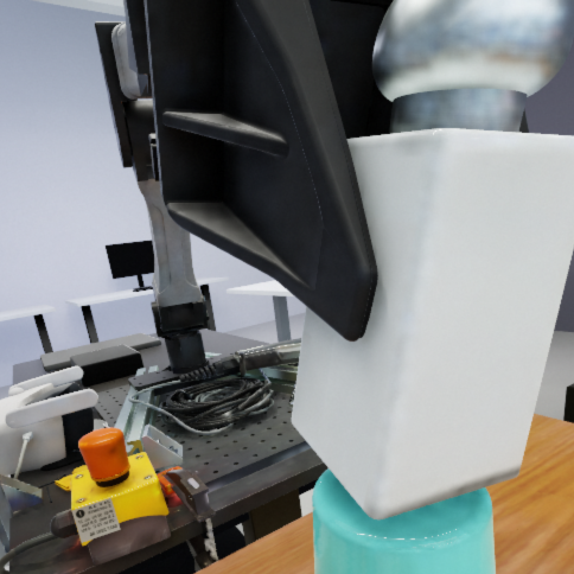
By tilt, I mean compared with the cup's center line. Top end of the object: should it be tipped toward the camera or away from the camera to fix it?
away
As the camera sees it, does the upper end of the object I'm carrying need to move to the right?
No
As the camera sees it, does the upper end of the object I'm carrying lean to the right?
Yes
